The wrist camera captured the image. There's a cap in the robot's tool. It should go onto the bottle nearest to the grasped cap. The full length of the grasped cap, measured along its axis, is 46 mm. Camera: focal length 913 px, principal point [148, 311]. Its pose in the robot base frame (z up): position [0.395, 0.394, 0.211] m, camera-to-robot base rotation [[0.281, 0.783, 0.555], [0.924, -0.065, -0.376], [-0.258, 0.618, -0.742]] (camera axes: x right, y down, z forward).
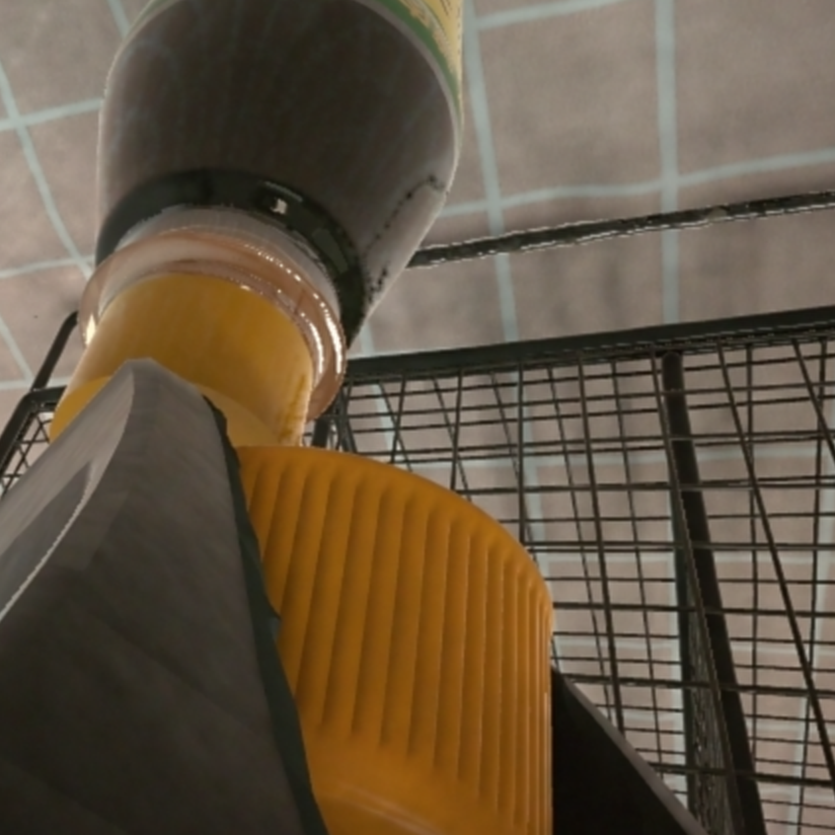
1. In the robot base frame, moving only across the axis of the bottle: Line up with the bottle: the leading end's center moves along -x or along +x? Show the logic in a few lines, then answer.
Move right ≈ -14.4 mm, along [0.38, 0.93, 0.00]
Move to the far side ≈ 14.3 mm, along [0.93, -0.38, 0.00]
x: -14.4 × 0.38 + 14.3 × 0.93 = 7.8 mm
Answer: +x
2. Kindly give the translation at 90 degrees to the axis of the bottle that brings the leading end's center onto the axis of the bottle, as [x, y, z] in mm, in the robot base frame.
[7.9, -18.8, 0.0]
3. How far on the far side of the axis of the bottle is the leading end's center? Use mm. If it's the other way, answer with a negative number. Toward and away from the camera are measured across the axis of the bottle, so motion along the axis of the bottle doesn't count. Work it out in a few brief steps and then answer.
Leading end at [315, 589], bottle at [168, 466]
Gap along the axis ≈ 19.3 mm
Pushed straight on, it lands at [341, 405]
Its miss has a component of 102.6 px to the near side
Scale that way ≈ 7.16 px/mm
Offset = 102.6 / 7.16 = 14.3 mm
Answer: -14.3
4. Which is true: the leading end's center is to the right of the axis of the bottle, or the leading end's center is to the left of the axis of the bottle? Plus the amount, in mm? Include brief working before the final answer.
Leading end at [315, 589], bottle at [168, 466]
Gap along the axis ≈ 19.3 mm
Pushed straight on, it lands at [341, 405]
Its miss has a component of 153.6 px right
Scale that way ≈ 10.65 px/mm
Offset = 153.6 / 10.65 = 14.4 mm
Answer: 14.4 mm right
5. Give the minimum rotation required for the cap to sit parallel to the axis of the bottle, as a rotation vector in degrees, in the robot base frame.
[-1, -1, 0]
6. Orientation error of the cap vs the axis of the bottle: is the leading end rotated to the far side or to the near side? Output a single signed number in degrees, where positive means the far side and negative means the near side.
-1
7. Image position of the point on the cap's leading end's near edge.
[368, 451]
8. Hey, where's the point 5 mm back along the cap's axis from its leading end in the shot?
[305, 651]
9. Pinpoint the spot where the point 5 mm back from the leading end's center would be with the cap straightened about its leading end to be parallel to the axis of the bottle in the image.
[306, 650]
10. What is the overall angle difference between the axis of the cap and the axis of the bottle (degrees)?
1
